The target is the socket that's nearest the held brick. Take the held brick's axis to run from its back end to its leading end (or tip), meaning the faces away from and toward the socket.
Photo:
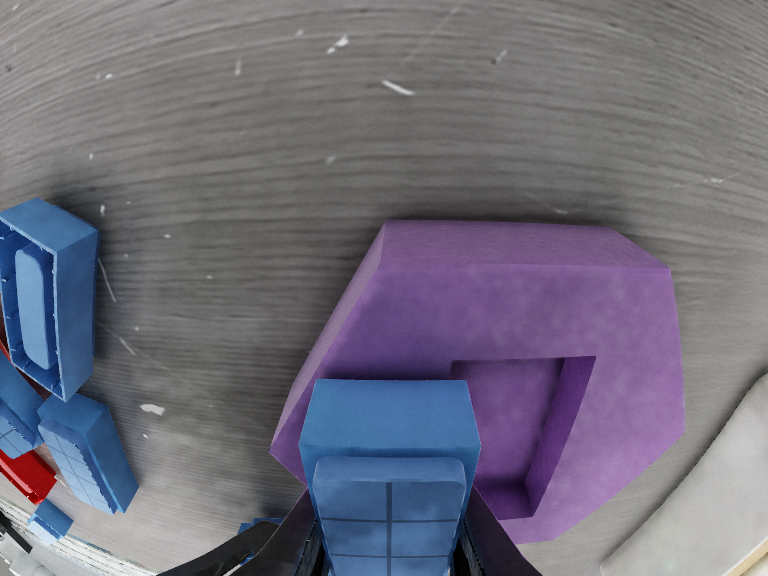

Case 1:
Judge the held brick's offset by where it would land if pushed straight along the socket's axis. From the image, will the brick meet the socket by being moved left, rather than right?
No
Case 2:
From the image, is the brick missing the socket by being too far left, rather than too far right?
Yes
